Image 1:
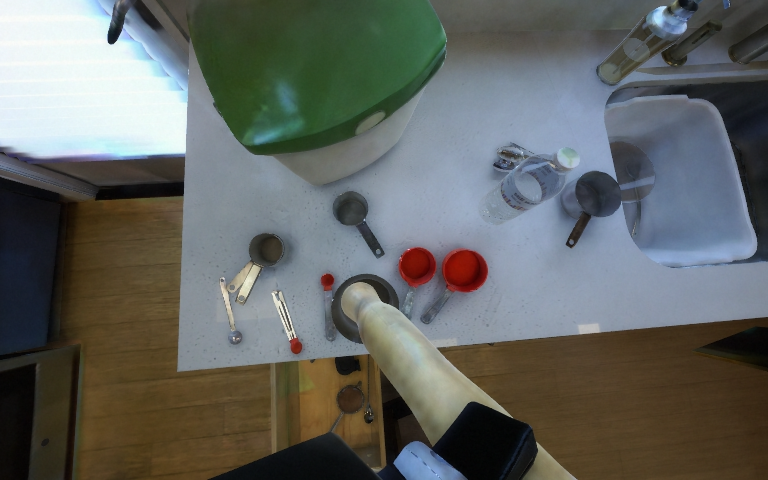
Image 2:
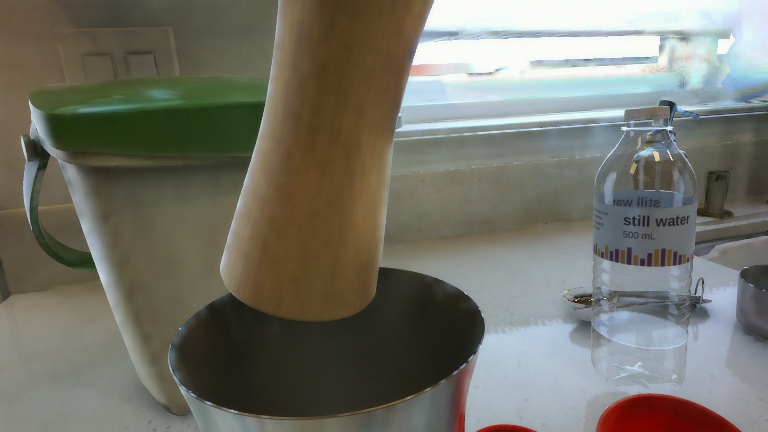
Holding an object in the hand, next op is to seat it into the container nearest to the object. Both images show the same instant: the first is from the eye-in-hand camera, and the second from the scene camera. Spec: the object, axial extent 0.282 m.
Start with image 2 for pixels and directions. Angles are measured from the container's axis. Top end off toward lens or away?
toward
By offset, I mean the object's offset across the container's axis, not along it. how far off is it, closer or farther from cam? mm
farther, 9.4 mm
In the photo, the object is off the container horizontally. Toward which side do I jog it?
The right side
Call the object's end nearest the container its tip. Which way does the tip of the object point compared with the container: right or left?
Left
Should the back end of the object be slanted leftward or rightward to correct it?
It should be slanted leftward.
